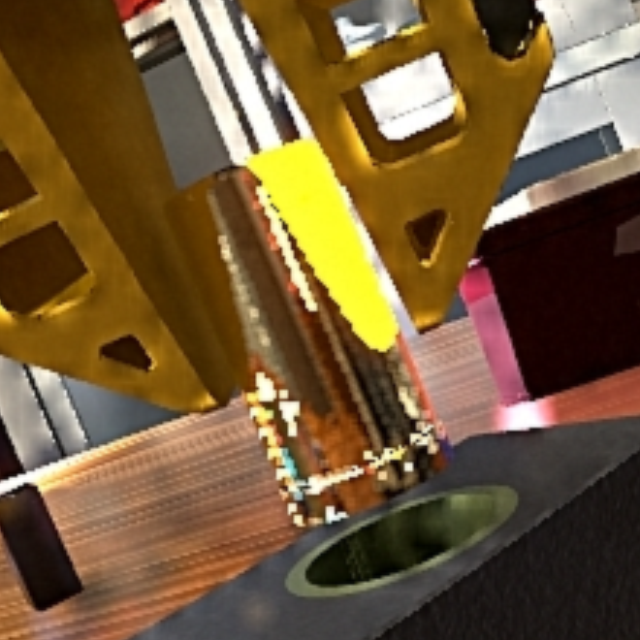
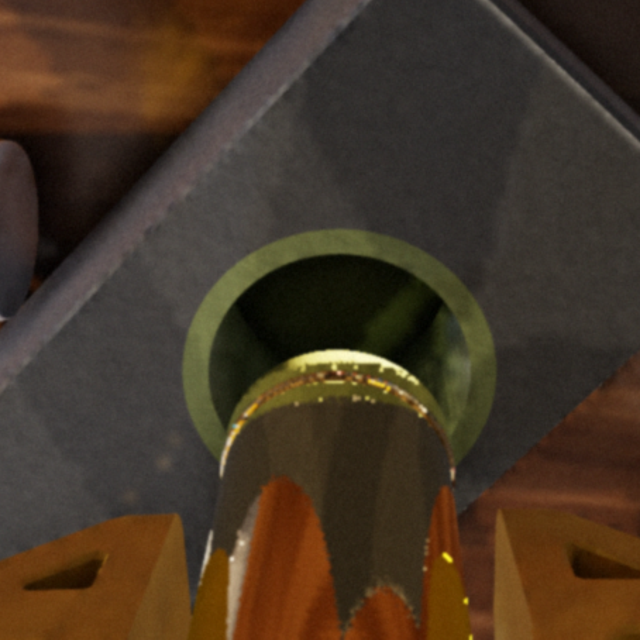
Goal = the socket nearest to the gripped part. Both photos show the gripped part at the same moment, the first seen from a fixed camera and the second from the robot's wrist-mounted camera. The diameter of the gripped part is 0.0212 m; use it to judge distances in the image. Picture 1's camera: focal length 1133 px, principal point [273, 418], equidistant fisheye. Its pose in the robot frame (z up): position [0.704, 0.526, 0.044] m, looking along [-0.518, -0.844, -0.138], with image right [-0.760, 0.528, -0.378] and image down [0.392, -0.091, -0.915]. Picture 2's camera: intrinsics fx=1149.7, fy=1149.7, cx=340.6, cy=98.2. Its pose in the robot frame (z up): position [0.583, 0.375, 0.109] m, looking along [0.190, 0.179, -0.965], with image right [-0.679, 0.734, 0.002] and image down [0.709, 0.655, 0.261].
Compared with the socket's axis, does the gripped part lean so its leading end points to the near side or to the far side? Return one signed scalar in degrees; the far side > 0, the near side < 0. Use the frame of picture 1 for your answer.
-1
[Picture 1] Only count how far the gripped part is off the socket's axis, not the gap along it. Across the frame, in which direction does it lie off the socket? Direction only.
left
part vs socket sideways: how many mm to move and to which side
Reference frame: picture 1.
1 mm, right
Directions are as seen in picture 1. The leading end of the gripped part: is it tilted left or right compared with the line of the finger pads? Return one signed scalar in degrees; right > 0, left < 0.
0
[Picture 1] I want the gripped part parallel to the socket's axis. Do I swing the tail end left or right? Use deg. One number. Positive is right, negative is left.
1
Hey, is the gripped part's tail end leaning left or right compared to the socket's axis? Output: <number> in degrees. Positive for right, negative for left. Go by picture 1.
-1
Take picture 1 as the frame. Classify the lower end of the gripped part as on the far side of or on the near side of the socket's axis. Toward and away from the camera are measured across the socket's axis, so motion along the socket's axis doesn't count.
Near side
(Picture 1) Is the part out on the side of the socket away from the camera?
No
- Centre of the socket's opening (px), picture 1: [401, 538]
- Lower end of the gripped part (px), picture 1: [373, 487]
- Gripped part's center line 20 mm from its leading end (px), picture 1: [309, 335]
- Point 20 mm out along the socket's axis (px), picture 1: [342, 392]
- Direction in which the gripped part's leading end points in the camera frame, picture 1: [0.39, 0.91, 0.12]
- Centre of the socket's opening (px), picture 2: [339, 375]
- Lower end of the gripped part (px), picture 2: [338, 453]
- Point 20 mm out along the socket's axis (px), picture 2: [339, 495]
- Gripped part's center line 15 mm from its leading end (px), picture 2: [335, 555]
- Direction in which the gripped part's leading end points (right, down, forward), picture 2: [0.01, -0.25, 0.97]
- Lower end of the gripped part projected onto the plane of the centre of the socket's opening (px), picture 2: [338, 407]
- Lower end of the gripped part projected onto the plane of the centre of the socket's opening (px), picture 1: [397, 547]
